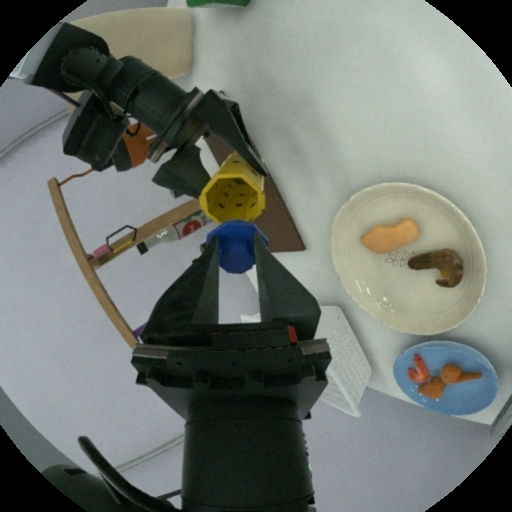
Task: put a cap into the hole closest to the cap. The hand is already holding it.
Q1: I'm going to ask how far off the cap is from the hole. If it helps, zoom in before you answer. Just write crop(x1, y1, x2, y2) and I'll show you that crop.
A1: crop(150, 130, 310, 290)
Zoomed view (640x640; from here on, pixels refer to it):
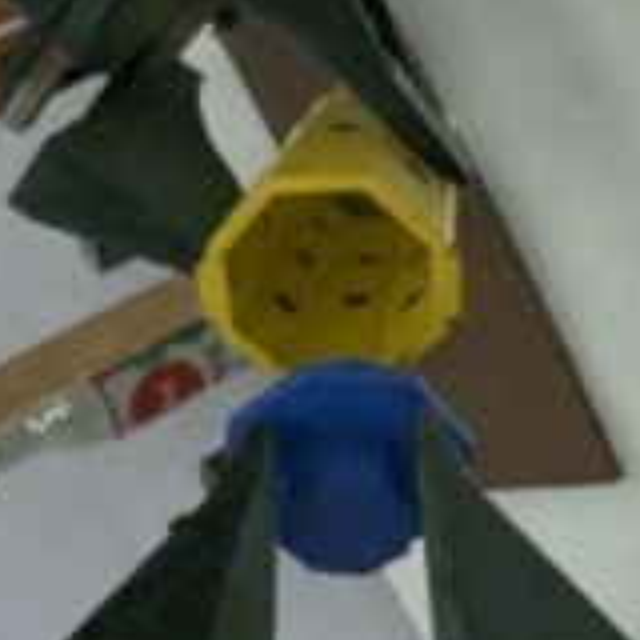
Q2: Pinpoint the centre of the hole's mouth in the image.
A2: (327, 288)
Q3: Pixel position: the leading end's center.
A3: (345, 426)
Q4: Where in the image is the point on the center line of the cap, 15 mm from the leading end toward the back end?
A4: (346, 477)
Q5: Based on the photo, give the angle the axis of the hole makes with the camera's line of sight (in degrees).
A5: 26
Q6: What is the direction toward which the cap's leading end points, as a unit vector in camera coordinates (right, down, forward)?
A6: [-0.08, -0.71, 0.70]
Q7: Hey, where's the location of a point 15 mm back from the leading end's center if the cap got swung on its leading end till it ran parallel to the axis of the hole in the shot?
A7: (335, 471)
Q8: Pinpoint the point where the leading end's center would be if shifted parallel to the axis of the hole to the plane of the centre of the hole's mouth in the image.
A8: (349, 407)
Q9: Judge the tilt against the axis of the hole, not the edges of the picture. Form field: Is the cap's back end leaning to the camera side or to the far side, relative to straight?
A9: The back end leans 4° to the far side.
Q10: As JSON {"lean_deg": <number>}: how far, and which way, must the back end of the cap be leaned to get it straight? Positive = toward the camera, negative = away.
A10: {"lean_deg": 4}
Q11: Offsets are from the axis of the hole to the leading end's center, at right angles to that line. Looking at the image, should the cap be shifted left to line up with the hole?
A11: Yes
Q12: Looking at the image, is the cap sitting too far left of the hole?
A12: No
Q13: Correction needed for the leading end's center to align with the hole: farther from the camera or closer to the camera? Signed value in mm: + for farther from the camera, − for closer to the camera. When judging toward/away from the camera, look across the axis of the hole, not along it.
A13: -25.3
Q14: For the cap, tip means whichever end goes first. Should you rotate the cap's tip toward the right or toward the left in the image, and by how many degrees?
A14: Toward the right, 9°
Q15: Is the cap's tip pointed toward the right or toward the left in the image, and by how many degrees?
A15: Toward the left, 9°
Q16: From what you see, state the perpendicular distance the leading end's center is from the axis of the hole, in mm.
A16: 27.4
